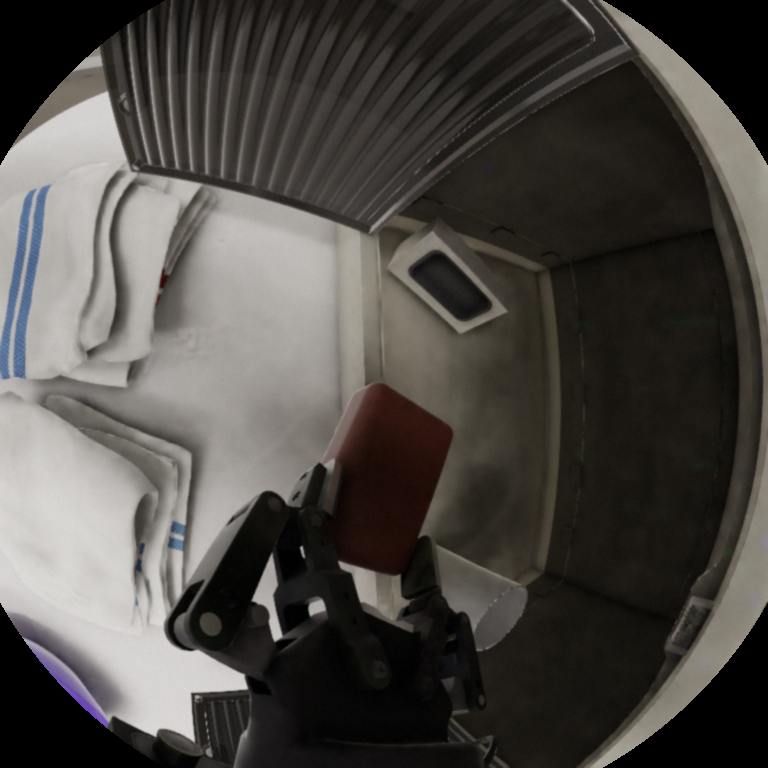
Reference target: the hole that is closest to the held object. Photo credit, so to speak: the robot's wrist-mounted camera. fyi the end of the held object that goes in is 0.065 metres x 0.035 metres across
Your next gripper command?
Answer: Swing the held object's back end 2° to the right and 5° nearer to the camera, pivoting on its leading end. Twist it 4° clockwise, as seen from its back end. Shift the held object 5 mm to the right and 6 mm nearer to the camera. Then guide it straight in.
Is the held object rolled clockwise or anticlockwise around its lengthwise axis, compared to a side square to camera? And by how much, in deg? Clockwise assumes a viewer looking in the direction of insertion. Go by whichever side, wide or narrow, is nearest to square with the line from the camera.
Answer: clockwise, 28°
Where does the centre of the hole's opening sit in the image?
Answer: (451, 288)
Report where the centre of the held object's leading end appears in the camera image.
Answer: (407, 407)
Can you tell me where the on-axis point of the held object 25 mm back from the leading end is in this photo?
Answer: (393, 443)
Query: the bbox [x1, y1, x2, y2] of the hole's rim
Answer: [407, 249, 492, 321]
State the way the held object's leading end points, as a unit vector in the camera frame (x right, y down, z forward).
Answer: [0.36, -0.84, 0.41]
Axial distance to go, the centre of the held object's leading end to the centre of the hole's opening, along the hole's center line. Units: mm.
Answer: 114 mm
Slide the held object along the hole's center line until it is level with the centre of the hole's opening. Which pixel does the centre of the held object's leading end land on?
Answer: (444, 291)
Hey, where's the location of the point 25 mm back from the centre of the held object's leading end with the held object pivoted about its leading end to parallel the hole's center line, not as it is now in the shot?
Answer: (394, 442)
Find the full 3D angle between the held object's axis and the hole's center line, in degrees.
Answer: 6°
